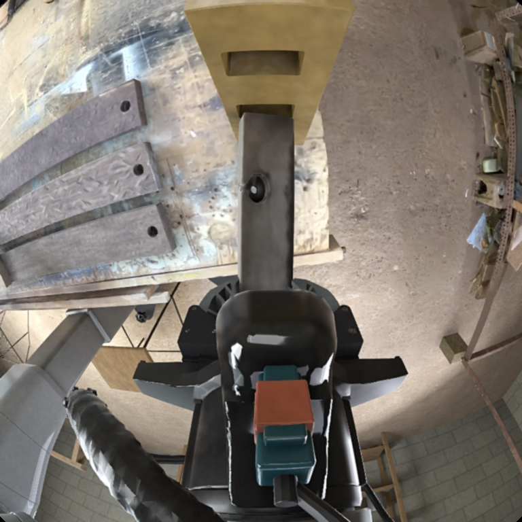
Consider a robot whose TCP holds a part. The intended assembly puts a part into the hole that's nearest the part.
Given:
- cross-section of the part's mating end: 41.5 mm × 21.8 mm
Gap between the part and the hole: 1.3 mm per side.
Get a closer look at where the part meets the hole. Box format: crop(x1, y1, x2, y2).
crop(170, 80, 400, 310)
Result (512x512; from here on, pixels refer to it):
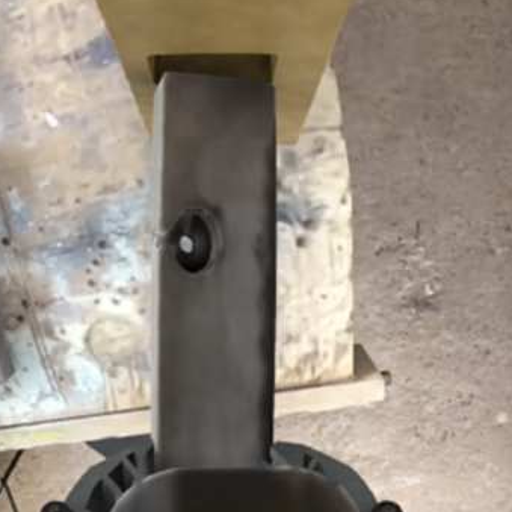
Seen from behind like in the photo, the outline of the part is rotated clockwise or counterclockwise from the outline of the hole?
clockwise
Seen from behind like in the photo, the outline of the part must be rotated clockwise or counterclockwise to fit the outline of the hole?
counterclockwise
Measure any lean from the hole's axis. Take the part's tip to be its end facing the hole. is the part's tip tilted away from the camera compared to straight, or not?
no
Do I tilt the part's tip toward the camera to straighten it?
No.
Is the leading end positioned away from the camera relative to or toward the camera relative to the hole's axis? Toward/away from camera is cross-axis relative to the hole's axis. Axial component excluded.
away
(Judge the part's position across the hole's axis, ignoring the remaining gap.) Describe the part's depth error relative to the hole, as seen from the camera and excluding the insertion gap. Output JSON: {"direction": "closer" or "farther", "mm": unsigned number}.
{"direction": "farther", "mm": 9.7}
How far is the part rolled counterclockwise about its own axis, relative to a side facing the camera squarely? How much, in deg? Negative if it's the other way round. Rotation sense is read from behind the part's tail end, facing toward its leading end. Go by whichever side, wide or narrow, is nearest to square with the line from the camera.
-14
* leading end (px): (212, 83)
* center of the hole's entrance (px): (212, 69)
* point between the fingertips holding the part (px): (216, 457)
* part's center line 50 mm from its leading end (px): (212, 213)
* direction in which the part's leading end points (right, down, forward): [0.00, -0.98, -0.18]
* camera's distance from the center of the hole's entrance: 20.8 cm
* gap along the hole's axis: 0.13 cm
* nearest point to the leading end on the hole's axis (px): (212, 72)
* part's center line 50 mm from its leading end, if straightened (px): (212, 211)
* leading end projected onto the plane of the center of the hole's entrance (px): (212, 80)
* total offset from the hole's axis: 0.97 cm
